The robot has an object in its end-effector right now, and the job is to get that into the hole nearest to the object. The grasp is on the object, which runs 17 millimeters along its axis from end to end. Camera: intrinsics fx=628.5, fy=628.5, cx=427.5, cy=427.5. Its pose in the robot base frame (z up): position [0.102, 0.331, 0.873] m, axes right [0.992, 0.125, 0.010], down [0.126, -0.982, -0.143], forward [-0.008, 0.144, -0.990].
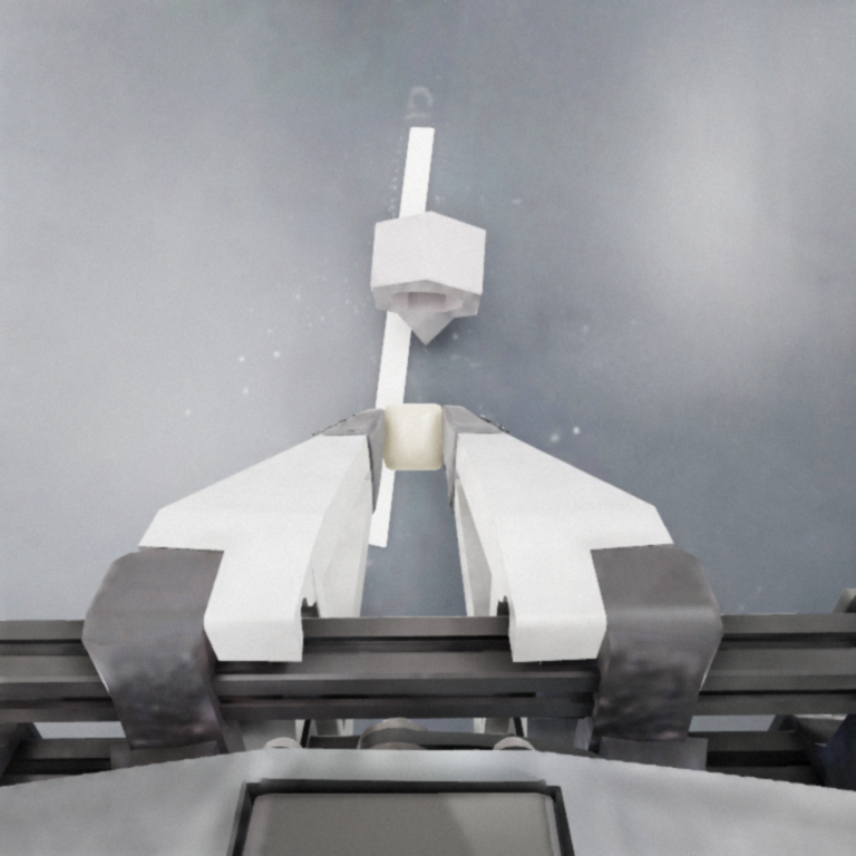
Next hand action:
Tilt the object's tail end 4° to the left and 3° further from the camera, pivoting on its leading end. Then push it straight in.

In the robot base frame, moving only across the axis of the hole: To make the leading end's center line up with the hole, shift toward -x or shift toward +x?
+x

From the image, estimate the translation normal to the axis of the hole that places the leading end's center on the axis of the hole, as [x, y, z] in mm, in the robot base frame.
[1.4, 0.1, 1.4]

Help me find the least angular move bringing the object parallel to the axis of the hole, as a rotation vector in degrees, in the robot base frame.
[3, 0, -4]
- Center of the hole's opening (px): (426, 301)
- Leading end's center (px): (413, 405)
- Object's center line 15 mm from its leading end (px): (413, 461)
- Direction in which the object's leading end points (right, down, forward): [-0.01, -0.98, 0.20]
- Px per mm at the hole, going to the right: 3.7
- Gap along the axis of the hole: 28.3 mm
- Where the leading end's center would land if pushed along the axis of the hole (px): (420, 303)
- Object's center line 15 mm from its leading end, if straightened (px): (409, 461)
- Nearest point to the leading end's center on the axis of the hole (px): (418, 404)
